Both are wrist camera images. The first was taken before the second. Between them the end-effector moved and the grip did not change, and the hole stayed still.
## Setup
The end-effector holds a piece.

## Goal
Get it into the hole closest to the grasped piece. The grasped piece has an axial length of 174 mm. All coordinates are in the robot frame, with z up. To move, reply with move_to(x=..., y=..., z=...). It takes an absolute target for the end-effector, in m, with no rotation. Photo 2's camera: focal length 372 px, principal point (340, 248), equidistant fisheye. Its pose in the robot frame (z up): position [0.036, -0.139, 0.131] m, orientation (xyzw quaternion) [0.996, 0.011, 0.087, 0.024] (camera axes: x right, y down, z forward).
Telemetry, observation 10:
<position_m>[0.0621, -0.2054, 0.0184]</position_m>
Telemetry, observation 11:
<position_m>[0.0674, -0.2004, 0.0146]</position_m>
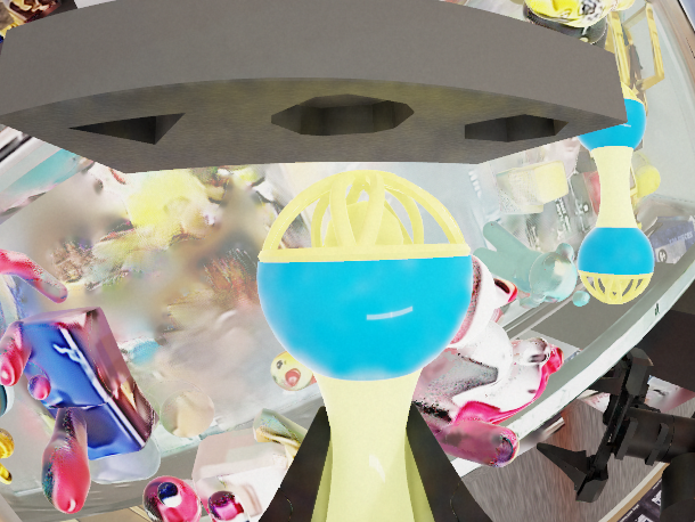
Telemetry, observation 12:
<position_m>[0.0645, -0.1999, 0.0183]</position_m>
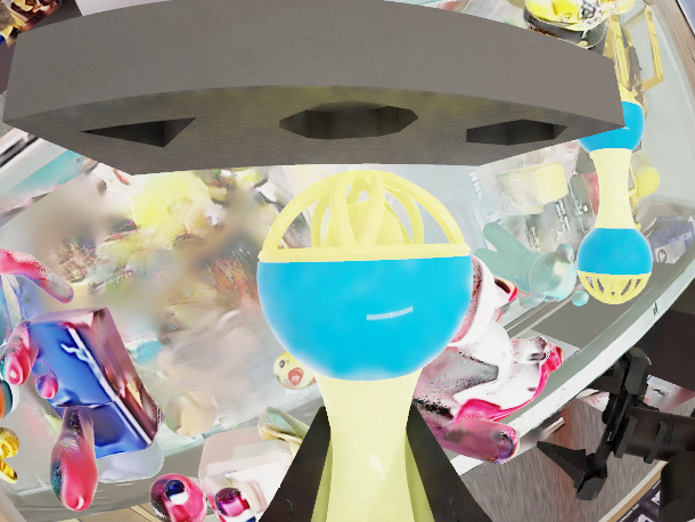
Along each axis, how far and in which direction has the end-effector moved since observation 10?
[0.0024, 0.0055, -0.0001]
